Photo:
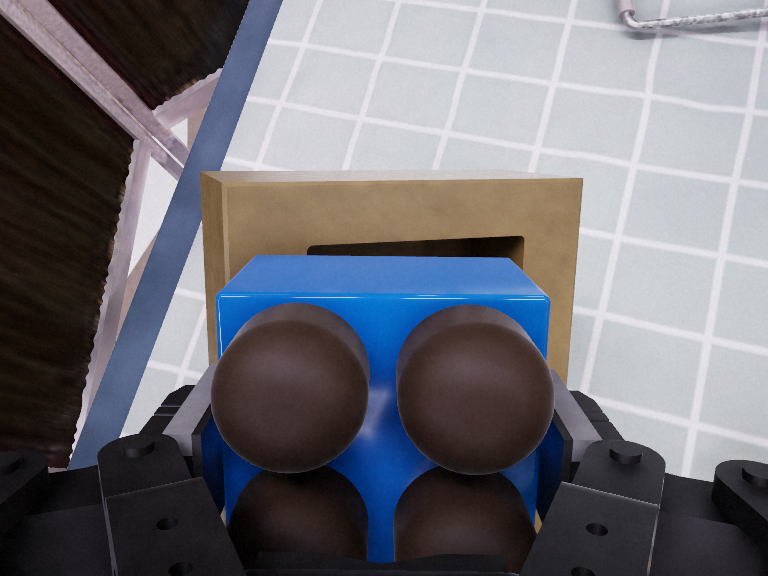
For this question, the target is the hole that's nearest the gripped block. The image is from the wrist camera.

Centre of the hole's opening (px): (419, 353)
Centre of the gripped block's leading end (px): (381, 378)
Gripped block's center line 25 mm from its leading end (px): (381, 420)
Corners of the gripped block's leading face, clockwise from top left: (252, 254), (512, 257), (499, 491), (260, 489)
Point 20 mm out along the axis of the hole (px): (452, 378)
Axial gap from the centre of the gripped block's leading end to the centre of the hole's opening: 13.9 mm
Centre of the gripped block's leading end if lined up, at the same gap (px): (441, 370)
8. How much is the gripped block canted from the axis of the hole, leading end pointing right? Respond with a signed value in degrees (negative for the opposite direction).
21
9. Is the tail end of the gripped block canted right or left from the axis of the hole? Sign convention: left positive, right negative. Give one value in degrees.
21
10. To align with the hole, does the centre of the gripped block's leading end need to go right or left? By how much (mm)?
16.6 mm right
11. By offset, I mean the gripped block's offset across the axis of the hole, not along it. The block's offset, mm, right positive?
-16.6 mm
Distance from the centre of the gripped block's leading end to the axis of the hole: 16.6 mm
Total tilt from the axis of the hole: 21°
